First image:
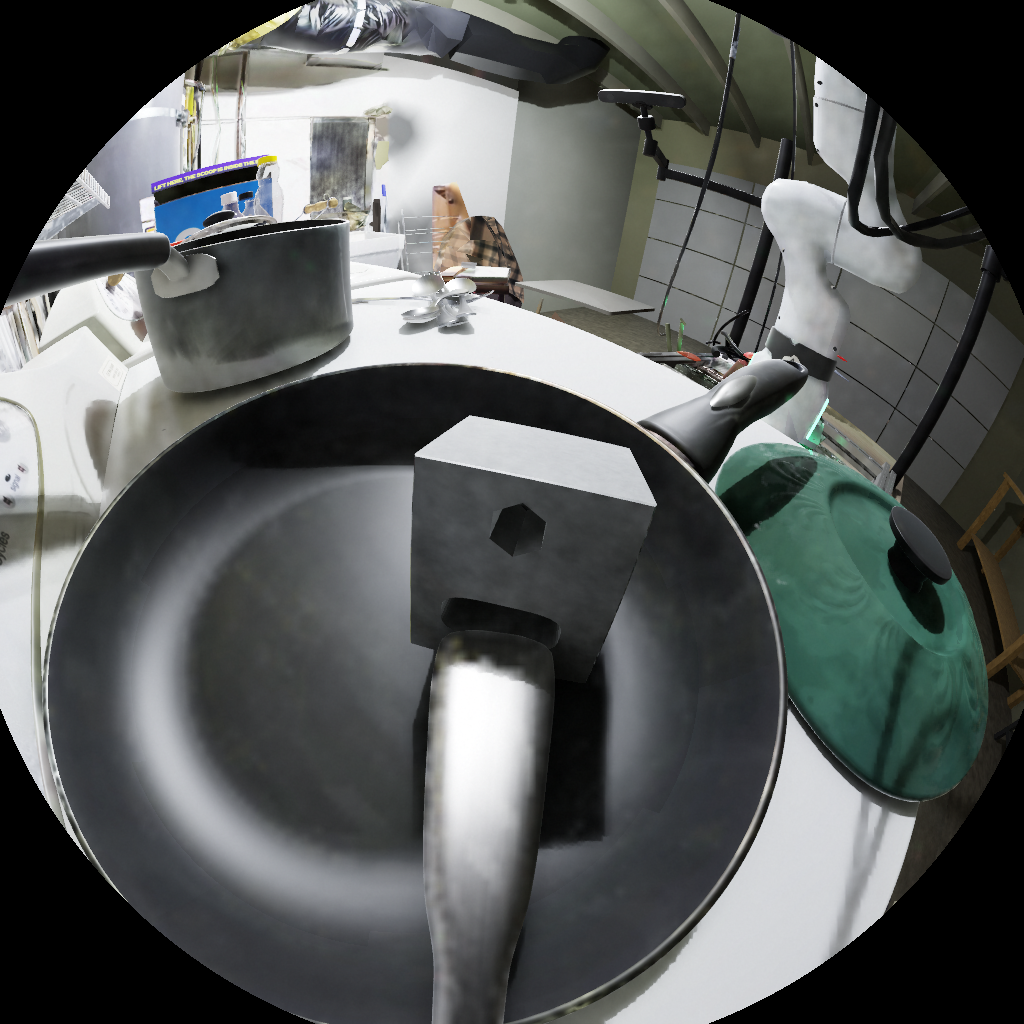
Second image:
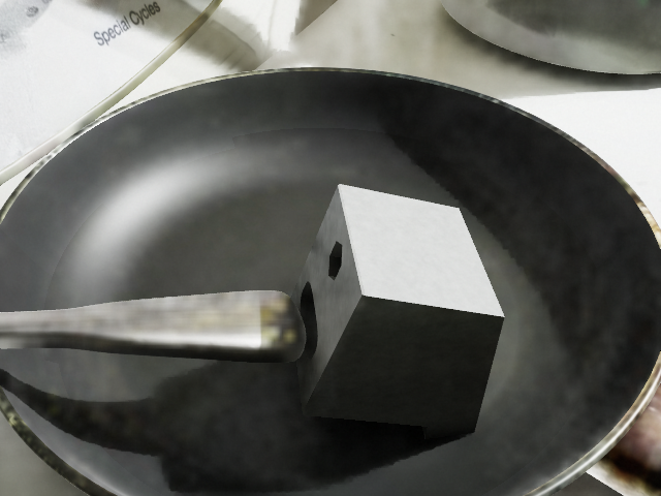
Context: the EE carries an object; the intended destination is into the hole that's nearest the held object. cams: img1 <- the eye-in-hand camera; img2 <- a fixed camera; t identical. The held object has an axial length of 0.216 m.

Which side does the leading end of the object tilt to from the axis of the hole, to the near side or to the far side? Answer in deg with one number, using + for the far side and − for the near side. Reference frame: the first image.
-3

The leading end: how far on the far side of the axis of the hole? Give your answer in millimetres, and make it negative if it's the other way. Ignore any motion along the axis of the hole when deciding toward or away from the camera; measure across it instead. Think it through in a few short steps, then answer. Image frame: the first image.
The first image: leading end at [497, 635], hole at [499, 625]
The second image: leading end at [303, 325], hole at [308, 319]
Let g be the gap along the axis, d the offset away from the first image's camera, and s the offset to the right in the first image
s ≈ 0.2 mm
In the first image it looks 2.2 mm out along the axis: 0.69 g + 0.73 d = 2.2
In the second image it looks 1.2 mm out along the axis: 0.96 g + 0.22 d - 0.19 s = 1.2
Solving: g = 0.8 mm, d = 2.3 mm
Final answer: 2.3

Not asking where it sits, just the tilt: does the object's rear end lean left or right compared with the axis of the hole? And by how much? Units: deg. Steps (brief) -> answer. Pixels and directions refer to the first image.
Leading end at [497, 635]
50 mm back along its center line: [476, 893]
If it were straight, that would be at [424, 882]
The difference has a component of 54.5 px right
At about 7.77 px/mm, that's 54.5 / 7.77 = 7.0 mm
Its rear end leans asin(7.0 / 50) = 8° that way, so its leading end points left
Final answer: right, 8°
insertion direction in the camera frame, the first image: [0.16, -0.42, 0.90]
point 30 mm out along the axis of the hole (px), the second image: [198, 304]
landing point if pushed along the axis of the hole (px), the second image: [305, 325]
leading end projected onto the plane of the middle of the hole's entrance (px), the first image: [498, 633]

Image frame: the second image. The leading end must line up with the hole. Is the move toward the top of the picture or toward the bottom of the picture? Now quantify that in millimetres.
up, 1.7 mm

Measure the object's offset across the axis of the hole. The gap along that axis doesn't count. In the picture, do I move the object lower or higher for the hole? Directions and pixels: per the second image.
Move it higher in the picture.
